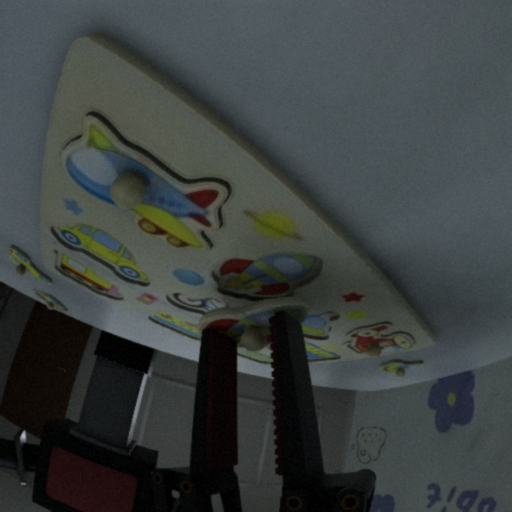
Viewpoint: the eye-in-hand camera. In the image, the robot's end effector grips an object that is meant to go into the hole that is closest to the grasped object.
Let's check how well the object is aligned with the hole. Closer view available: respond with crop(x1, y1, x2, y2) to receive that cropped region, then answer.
crop(170, 190, 380, 400)
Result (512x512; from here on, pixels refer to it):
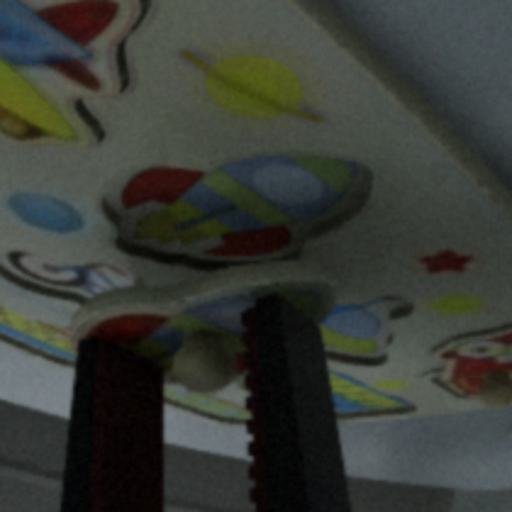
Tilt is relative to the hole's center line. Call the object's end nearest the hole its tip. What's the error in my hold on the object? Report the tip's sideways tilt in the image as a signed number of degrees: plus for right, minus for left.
-9°
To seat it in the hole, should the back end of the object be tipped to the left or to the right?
left
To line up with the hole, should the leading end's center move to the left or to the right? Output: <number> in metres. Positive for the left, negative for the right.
-0.0026
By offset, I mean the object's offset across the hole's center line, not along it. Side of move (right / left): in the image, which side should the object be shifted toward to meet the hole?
Right
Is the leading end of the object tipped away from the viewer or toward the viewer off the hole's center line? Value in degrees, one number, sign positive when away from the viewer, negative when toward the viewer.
6
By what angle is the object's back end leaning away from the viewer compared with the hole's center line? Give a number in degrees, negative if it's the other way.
-6
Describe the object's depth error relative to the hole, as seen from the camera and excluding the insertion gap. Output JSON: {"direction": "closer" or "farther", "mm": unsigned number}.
{"direction": "farther", "mm": 12.2}
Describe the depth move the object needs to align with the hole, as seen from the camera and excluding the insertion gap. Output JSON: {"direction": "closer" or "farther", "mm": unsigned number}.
{"direction": "closer", "mm": 12.2}
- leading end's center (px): [195, 323]
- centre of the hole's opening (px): [226, 220]
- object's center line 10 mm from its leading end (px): [195, 366]
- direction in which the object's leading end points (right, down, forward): [0.00, -0.78, 0.63]
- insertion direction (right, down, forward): [0.16, -0.82, 0.55]
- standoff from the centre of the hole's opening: 0.0200 m
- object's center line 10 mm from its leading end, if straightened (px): [187, 366]
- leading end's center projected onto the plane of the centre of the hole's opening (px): [210, 243]
